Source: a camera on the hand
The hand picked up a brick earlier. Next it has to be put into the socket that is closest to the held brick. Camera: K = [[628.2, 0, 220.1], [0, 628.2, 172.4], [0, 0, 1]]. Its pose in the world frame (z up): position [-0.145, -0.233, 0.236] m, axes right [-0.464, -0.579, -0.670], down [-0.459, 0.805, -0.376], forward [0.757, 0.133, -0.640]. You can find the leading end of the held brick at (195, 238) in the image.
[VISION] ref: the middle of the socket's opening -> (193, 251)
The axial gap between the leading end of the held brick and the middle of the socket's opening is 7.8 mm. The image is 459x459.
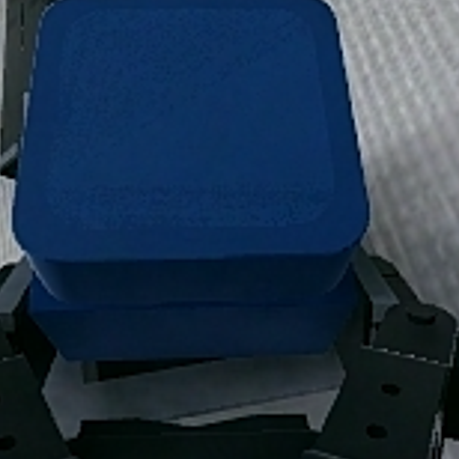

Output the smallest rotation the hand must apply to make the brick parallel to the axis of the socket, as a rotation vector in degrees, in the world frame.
[5, 6, 7]
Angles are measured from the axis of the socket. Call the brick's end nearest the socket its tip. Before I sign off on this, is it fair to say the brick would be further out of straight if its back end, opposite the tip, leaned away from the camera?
No
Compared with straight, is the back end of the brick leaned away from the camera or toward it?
Toward the camera
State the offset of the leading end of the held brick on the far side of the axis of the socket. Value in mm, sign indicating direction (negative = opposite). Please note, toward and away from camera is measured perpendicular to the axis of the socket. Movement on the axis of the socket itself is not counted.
-0.9
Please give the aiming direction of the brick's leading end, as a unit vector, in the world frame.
[0.43, 0.53, -0.73]
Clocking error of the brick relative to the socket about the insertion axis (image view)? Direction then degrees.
CW 8.9 deg
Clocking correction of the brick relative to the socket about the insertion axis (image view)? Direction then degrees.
CCW 8.9 deg
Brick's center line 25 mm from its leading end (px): (193, 193)
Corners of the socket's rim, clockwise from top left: (71, 179), (277, 152), (340, 338), (82, 384)
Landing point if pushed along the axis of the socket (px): (195, 254)
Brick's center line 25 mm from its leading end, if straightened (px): (193, 178)
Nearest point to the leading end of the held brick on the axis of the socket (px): (193, 235)
